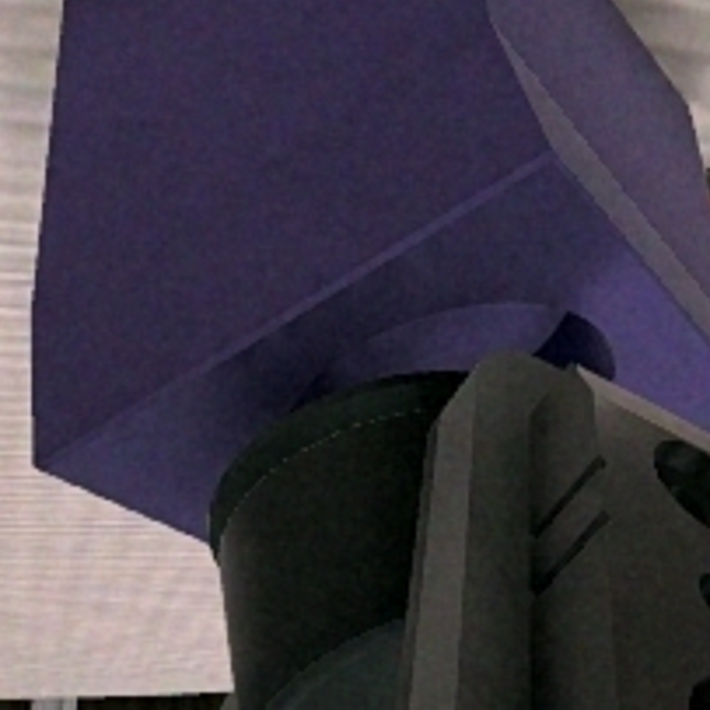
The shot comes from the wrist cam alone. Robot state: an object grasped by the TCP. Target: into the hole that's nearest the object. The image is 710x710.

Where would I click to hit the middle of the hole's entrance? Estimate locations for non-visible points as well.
[452, 414]
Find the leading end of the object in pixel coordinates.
[394, 496]
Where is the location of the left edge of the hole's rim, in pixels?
[286, 464]
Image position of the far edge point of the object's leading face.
[424, 587]
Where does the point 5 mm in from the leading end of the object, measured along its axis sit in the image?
[408, 551]
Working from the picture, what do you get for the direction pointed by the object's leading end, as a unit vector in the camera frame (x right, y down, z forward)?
[-0.24, -0.62, 0.75]
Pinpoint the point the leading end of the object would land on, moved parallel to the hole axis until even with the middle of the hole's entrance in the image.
[371, 410]
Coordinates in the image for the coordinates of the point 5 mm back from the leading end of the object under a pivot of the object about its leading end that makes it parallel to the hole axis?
[409, 554]
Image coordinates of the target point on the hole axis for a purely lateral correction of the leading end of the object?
[479, 497]
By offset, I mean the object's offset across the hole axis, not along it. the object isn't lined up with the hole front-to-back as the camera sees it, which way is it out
forward, toward the camera
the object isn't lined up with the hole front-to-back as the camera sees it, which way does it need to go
back, away from the camera
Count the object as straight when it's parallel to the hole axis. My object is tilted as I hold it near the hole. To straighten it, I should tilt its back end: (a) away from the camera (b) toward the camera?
a
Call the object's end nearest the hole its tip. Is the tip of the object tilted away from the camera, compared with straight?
Yes
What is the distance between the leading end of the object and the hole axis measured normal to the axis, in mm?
8
